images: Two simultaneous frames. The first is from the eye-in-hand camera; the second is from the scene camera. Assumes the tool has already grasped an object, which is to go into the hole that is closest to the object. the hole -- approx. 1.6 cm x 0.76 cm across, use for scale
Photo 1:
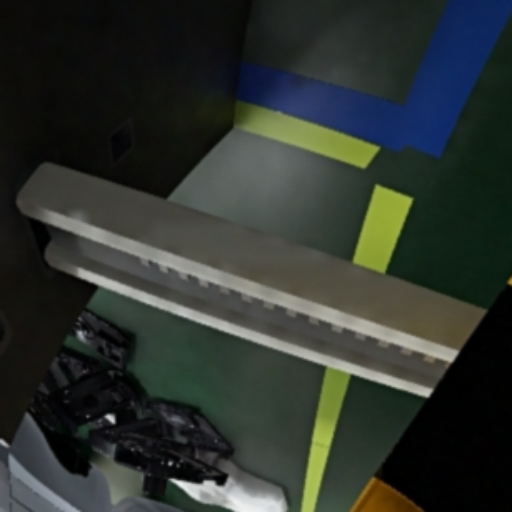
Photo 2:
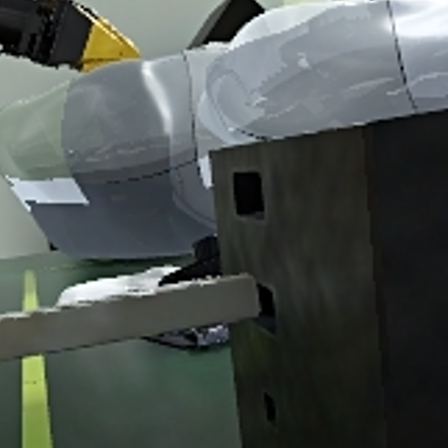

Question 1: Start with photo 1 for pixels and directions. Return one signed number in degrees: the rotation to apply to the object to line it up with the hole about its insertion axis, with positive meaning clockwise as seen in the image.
8
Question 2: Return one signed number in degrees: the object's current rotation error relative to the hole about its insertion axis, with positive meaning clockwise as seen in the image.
-8
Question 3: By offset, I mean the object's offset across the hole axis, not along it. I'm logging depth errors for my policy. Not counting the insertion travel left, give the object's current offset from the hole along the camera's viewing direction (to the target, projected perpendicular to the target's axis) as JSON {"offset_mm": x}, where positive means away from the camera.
{"offset_mm": -5.0}
